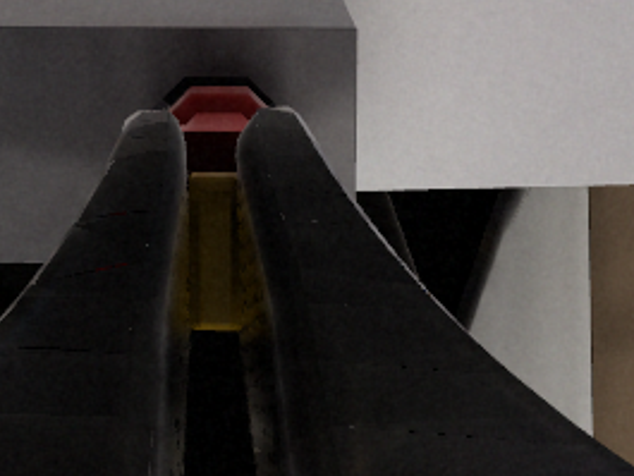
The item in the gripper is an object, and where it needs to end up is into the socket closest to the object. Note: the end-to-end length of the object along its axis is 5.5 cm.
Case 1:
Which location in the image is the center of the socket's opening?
(216, 149)

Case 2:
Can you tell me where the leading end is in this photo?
(220, 152)

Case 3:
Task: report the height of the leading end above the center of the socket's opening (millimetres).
3.1

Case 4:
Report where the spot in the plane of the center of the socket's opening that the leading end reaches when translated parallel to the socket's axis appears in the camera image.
(220, 145)

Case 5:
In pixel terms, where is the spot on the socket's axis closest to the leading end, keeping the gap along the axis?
(216, 156)

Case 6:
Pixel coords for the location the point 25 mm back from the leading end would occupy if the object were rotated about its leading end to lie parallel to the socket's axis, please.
(219, 225)

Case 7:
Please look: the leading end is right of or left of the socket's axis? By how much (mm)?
0.5 mm right

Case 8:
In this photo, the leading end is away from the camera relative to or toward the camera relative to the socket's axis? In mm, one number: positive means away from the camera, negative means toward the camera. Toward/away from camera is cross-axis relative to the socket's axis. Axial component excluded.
-0.6

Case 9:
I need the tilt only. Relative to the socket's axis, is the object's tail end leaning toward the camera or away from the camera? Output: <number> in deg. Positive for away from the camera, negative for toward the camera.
-10

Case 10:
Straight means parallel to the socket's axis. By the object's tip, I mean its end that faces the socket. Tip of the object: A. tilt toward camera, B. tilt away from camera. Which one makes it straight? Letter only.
A

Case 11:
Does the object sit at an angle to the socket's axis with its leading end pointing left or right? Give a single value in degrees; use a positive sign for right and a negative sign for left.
0

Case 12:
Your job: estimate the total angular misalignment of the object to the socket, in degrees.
10
